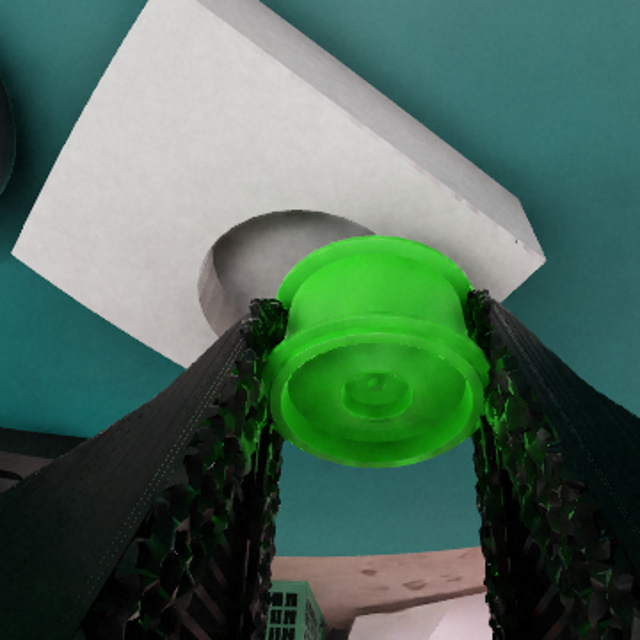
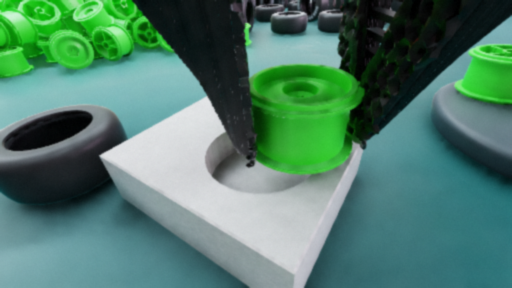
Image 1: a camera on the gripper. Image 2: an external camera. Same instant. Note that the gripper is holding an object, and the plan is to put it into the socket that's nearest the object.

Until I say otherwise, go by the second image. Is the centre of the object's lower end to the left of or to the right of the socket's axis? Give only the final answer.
right

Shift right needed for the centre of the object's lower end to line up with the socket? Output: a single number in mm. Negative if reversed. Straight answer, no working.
-12.2

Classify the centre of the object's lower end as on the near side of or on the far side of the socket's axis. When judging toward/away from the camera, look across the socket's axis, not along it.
far side

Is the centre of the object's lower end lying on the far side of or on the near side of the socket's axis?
far side

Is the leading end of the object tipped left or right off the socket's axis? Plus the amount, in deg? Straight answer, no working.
0°
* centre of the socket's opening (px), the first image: (304,303)
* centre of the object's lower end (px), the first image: (375,313)
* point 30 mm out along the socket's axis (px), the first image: (287,439)
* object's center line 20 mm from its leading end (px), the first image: (376,401)
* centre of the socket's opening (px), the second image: (261,151)
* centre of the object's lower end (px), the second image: (297,142)
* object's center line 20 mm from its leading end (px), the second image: (300,86)
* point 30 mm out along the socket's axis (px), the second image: (257,63)
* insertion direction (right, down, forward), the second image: [0.05, 0.81, 0.59]
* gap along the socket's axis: 2.4 mm
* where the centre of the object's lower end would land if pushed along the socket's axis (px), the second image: (296,148)
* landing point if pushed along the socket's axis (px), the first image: (375,304)
